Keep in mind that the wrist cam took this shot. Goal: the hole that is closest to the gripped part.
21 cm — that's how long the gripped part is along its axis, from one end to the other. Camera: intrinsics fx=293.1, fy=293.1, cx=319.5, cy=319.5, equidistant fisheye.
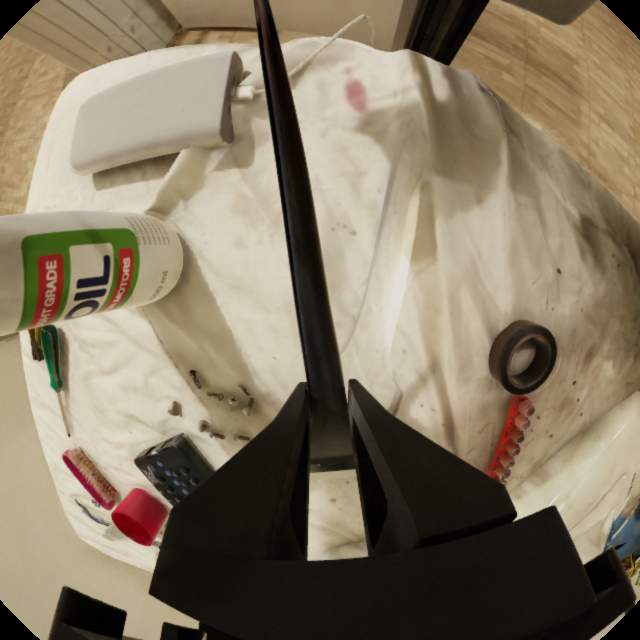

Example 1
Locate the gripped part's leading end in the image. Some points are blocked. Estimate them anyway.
(340, 461)

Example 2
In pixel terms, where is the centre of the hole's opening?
(351, 459)

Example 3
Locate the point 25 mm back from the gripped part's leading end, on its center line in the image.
(337, 450)

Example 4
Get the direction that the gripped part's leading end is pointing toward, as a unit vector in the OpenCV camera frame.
[0.11, 0.68, 0.72]

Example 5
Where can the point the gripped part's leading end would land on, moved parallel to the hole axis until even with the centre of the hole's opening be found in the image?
(340, 462)

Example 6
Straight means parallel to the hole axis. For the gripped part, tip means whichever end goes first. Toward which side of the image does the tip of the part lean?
Left
